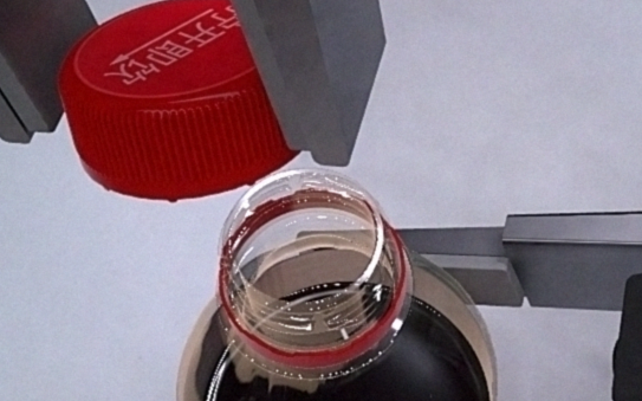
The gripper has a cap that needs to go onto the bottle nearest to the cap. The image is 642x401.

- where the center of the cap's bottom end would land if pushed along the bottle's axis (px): [245, 264]
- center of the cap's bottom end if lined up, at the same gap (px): [272, 101]
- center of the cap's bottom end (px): [201, 133]
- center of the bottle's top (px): [303, 236]
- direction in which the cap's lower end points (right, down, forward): [0.09, 0.80, 0.60]
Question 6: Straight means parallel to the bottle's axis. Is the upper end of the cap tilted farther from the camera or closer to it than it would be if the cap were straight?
farther
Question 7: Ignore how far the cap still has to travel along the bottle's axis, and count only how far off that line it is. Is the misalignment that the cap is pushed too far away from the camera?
No
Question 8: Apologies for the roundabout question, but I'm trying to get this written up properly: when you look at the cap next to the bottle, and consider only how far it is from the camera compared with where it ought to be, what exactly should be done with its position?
Move it farther from the camera
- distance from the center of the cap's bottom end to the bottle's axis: 0.0098 m
